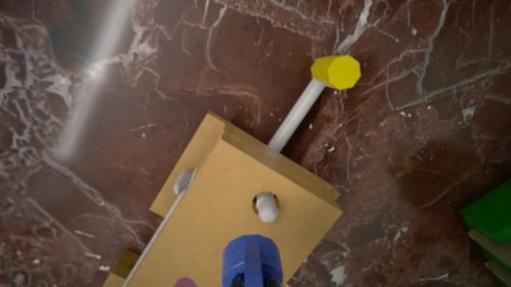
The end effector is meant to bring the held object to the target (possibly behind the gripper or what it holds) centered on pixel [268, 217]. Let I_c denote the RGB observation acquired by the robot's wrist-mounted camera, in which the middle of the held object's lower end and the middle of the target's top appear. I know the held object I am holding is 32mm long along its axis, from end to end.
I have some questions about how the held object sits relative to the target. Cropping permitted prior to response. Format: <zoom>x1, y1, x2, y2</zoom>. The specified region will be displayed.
<zoom>190, 167, 310, 287</zoom>
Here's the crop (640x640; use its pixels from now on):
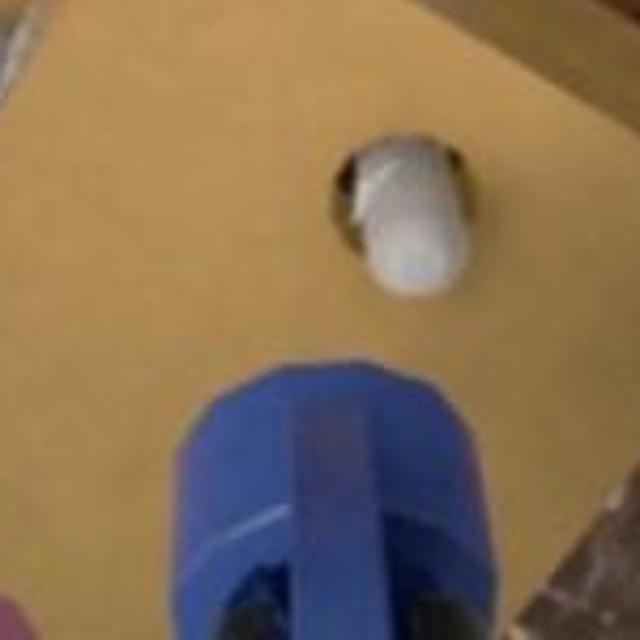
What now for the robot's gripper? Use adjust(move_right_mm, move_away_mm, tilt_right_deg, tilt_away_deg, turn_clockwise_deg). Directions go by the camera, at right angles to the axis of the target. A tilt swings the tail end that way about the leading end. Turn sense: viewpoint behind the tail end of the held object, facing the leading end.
adjust(9.2, 1.5, 0, -12, 0)
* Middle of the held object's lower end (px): (326, 464)
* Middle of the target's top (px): (420, 268)
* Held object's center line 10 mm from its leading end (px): (333, 586)
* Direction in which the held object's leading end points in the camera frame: [-0.06, -0.47, 0.88]
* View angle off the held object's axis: 49°
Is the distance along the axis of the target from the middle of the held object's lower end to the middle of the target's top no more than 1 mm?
No
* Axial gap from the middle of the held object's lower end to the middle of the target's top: 27.5 mm
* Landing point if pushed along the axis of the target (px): (315, 265)
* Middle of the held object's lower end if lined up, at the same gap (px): (456, 466)
